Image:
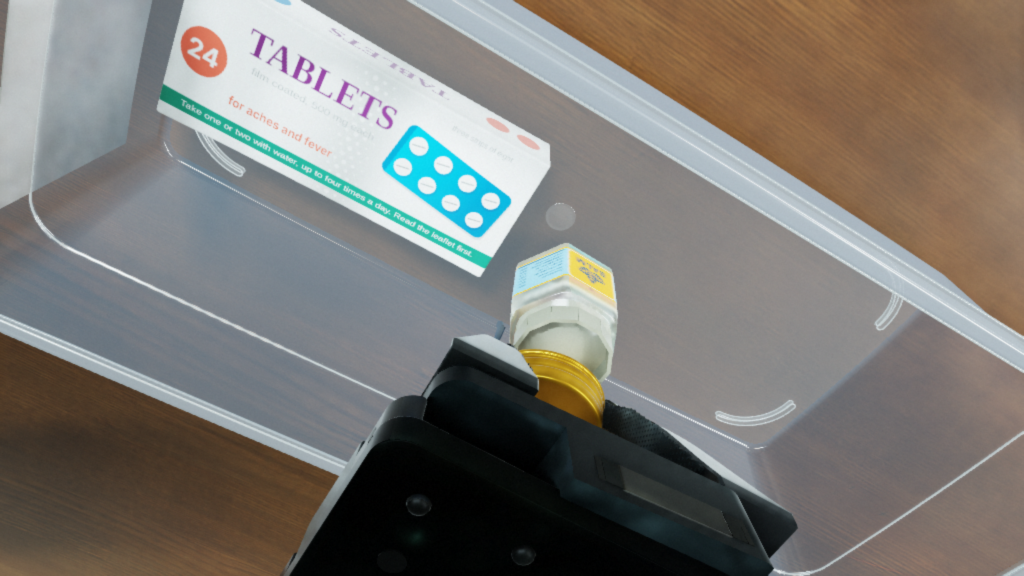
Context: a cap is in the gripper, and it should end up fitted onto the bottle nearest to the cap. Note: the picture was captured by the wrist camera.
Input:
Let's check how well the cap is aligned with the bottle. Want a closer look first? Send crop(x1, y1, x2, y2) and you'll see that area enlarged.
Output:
crop(410, 280, 680, 550)
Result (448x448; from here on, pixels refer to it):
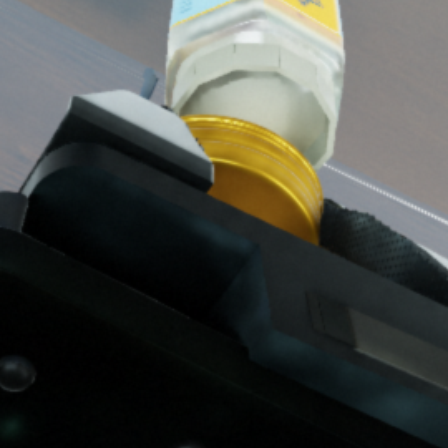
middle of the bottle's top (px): (252, 132)
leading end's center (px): (215, 194)
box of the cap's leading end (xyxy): [110, 112, 323, 267]
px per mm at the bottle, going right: 4.8
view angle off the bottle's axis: 38°
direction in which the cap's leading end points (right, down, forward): [0.15, -0.58, 0.80]
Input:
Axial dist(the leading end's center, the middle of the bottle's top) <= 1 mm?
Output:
no
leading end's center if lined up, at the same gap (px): (251, 201)
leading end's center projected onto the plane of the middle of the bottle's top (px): (219, 126)
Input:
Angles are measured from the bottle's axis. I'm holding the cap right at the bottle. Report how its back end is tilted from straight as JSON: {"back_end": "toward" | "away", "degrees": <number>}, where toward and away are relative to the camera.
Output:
{"back_end": "away", "degrees": 4}
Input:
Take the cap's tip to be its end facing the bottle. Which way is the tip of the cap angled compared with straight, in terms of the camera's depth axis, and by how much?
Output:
Toward the camera, 4°
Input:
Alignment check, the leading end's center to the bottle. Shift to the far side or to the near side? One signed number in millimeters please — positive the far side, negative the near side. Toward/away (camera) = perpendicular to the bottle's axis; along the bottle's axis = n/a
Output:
1.4
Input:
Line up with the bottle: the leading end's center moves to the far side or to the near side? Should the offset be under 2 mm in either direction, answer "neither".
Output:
neither
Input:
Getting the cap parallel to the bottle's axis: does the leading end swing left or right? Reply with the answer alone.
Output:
left
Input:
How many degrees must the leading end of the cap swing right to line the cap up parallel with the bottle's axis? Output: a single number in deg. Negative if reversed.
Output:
-5
